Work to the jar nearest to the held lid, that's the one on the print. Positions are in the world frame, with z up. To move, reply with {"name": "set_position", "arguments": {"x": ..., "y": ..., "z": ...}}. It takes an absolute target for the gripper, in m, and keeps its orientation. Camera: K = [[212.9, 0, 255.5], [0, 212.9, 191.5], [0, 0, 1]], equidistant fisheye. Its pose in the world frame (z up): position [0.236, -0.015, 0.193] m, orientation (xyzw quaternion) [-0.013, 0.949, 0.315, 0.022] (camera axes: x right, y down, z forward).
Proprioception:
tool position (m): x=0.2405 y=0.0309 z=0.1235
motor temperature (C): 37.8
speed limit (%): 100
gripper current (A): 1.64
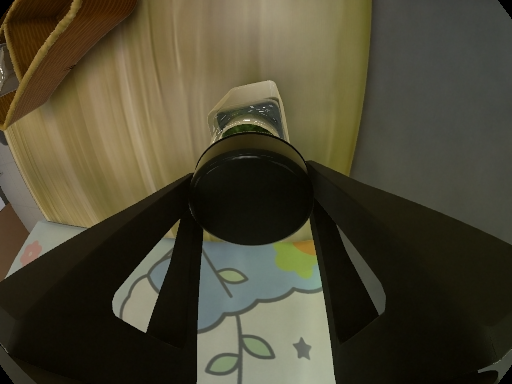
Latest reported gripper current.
1.64 A

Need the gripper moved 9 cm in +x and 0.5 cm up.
{"name": "set_position", "arguments": {"x": 0.3305, "y": 0.0309, "z": 0.1285}}

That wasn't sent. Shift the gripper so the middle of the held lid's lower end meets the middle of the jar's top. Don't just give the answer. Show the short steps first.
Now at x=0.2405 y=0.0309 z=0.1235
Move by x=0.0036 y=0.0000 z=-0.0231
x: 0.2405 + 0.0036 = 0.2441
y: 0.0309 + 0.0000 = 0.0309
z: 0.1235 - 0.0231 = 0.1004
So: {"name": "set_position", "arguments": {"x": 0.2441, "y": 0.0309, "z": 0.1004}}
